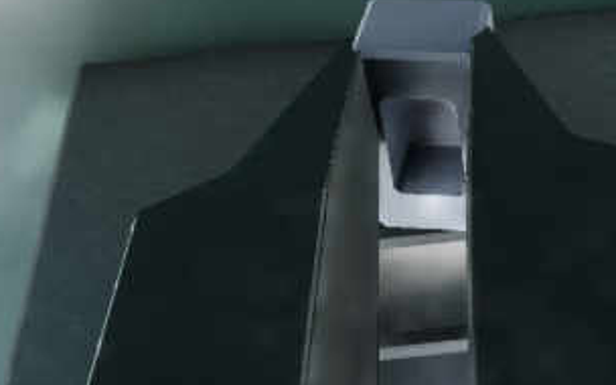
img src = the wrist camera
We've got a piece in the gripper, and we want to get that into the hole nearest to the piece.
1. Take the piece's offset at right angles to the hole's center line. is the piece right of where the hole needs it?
yes
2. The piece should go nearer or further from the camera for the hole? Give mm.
Nearer, 1.6 mm.
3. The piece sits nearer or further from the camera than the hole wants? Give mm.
Further, 1.6 mm.
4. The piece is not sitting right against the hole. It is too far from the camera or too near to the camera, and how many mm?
Too far from the camera, by 1.6 mm.
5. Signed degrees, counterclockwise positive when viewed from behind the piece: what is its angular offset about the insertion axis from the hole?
-12
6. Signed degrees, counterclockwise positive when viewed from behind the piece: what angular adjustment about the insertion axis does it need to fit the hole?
+12
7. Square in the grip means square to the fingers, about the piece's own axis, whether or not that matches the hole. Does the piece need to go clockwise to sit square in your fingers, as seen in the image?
No
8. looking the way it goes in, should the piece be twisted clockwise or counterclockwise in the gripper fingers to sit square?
counterclockwise
